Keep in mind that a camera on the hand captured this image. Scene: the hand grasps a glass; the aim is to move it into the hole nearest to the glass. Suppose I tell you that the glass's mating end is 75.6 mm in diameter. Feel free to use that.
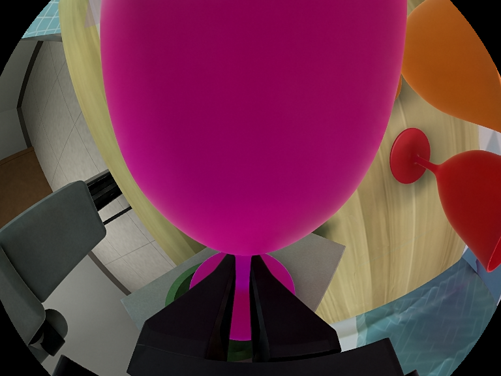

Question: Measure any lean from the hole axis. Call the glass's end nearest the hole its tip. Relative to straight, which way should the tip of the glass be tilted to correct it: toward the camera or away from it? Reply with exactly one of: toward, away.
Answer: toward

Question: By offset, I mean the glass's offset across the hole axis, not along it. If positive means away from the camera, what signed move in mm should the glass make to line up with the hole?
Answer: -5 mm

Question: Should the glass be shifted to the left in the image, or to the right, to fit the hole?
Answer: It should be shifted to the left.

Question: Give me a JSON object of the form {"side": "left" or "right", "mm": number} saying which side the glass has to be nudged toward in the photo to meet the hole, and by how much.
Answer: {"side": "left", "mm": 11}

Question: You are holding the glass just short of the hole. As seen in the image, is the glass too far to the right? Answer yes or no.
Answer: Yes
